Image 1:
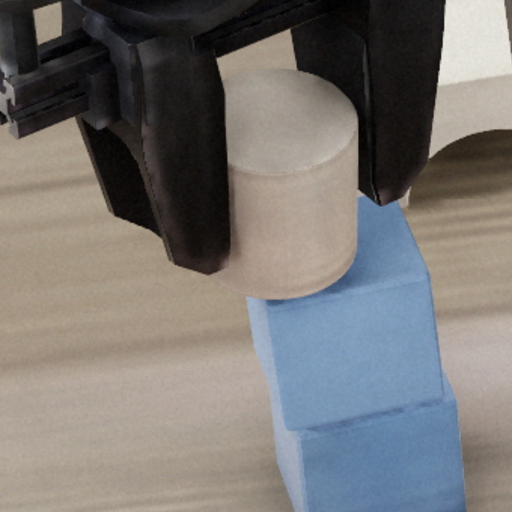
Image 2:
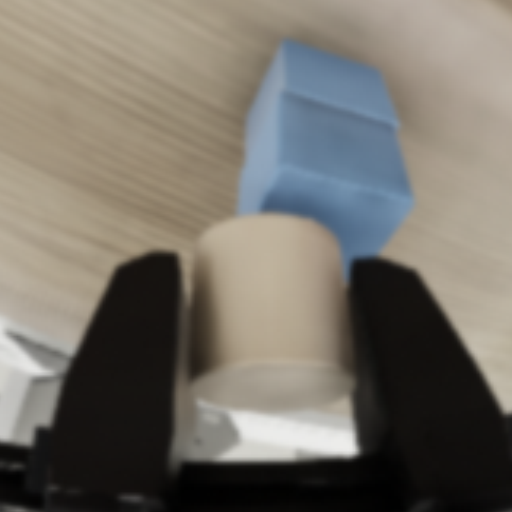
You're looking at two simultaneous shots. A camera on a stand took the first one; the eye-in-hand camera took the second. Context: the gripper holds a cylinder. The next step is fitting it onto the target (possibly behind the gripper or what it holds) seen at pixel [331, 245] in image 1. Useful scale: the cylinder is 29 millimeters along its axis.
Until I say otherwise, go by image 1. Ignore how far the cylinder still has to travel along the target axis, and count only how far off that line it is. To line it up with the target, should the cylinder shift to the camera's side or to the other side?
the other side

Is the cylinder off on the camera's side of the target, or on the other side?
the camera's side

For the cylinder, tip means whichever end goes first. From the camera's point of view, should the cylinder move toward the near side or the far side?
Toward the far side.

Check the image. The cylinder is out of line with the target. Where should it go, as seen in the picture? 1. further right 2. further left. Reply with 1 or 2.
1

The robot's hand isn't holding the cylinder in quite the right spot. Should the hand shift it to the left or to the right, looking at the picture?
It should shift it to the right.

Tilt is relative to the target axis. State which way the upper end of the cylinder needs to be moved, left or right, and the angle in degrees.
Left, 5 degrees

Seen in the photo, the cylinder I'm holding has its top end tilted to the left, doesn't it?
No

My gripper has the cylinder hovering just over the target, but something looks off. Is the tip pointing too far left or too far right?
Too far left.

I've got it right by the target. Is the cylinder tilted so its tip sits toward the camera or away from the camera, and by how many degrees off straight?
Tip away from the camera, 6°
